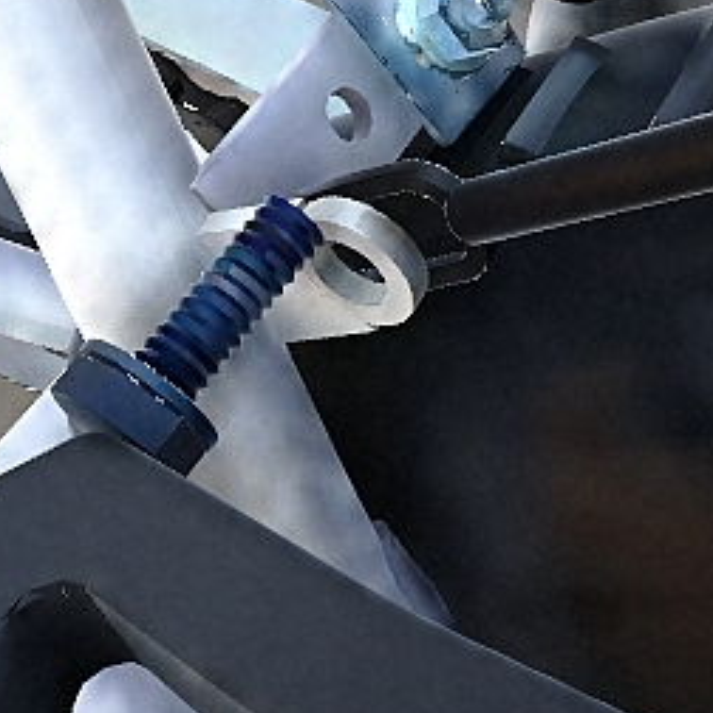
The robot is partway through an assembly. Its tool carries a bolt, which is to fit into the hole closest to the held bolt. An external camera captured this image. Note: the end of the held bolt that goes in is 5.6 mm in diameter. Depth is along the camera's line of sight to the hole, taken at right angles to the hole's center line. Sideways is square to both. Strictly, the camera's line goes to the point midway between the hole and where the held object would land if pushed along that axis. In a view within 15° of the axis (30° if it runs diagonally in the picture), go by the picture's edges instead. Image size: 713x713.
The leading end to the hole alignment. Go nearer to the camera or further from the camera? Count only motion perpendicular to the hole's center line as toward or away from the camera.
Further
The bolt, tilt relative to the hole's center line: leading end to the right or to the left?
Right
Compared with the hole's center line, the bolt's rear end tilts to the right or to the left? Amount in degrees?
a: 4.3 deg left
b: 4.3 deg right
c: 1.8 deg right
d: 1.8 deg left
d
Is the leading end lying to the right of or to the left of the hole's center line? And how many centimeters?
0.59 cm left
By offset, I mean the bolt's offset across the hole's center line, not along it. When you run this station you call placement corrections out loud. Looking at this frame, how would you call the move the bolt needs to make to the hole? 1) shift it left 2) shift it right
2
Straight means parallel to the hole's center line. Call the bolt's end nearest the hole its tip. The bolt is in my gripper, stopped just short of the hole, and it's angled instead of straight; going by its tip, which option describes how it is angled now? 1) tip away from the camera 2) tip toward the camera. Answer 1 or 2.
2
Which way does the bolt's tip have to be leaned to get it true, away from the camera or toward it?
Away
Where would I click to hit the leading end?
x=294, y=220
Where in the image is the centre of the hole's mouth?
x=348, y=274
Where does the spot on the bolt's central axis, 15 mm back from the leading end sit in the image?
x=171, y=369
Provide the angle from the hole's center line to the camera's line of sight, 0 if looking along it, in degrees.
57.1
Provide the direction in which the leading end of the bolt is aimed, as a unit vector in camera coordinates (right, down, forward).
[0.55, -0.76, 0.35]
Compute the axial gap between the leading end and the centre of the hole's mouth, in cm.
0.26
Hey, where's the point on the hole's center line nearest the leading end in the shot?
x=332, y=296
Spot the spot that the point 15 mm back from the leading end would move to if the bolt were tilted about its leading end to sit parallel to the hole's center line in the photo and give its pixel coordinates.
x=186, y=358
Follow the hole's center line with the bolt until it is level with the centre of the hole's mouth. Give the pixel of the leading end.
x=312, y=198
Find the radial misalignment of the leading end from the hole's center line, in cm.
0.81
